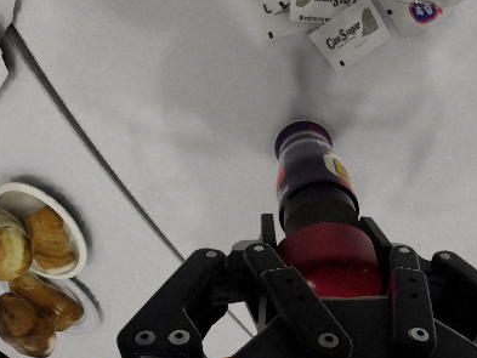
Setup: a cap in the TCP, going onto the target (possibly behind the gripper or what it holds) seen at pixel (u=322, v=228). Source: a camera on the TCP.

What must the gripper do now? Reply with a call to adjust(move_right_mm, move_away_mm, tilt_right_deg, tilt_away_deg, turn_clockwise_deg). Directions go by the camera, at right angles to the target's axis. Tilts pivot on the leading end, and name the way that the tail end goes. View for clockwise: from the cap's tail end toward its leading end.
adjust(2.8, 3.3, 0, -3, 0)

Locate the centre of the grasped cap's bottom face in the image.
[323, 261]

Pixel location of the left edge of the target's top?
[285, 236]

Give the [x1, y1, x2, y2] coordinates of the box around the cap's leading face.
[270, 221, 373, 292]

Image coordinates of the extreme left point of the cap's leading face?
[272, 270]

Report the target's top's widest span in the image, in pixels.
75

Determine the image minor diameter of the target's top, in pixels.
57

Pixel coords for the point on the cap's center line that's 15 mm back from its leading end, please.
[327, 286]

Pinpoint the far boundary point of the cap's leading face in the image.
[328, 291]

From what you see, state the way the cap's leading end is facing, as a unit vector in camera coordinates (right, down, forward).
[0.04, -0.65, 0.76]

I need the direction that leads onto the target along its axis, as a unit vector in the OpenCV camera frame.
[0.05, -0.61, 0.79]

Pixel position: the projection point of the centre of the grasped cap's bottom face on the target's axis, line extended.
[329, 265]
